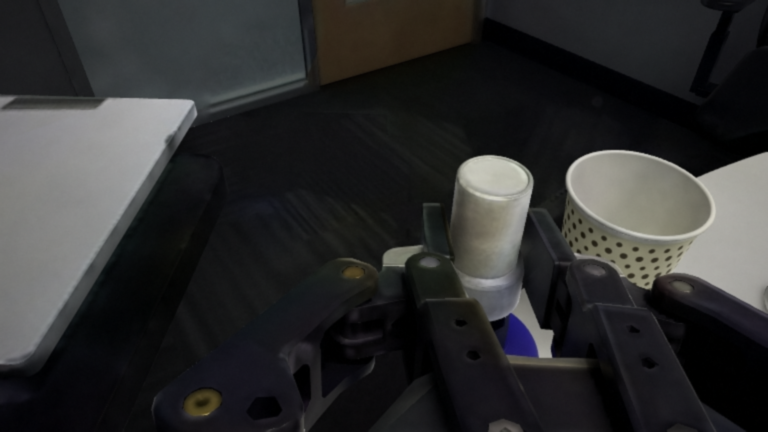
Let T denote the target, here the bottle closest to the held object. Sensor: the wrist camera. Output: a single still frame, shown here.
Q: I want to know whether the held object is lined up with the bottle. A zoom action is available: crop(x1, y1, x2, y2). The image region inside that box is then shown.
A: crop(370, 140, 650, 420)
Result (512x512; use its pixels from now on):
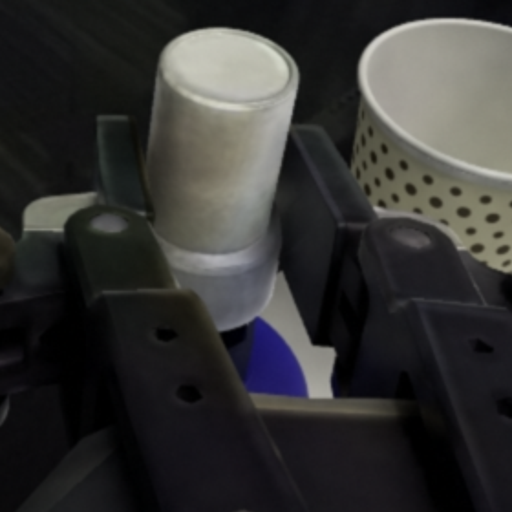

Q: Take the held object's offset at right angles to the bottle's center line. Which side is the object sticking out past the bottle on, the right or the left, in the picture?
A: left

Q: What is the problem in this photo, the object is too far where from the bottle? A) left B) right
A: A

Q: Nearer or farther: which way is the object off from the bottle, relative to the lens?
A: Nearer

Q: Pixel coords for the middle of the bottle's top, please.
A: (200, 315)

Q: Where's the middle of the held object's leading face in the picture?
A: (193, 272)

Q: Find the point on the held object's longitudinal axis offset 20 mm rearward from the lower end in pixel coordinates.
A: (207, 192)

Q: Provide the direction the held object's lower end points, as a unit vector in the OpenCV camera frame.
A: [-0.01, 0.77, 0.64]

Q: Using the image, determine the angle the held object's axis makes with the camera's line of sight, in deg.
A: 43°

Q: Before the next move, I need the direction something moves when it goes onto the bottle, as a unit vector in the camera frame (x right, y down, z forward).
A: [0.01, 0.77, 0.64]

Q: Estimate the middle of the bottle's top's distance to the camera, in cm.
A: 20.2 cm

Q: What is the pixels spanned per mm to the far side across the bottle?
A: 3.8

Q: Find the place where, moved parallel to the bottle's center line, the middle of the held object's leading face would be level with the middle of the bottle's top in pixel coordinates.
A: (183, 341)
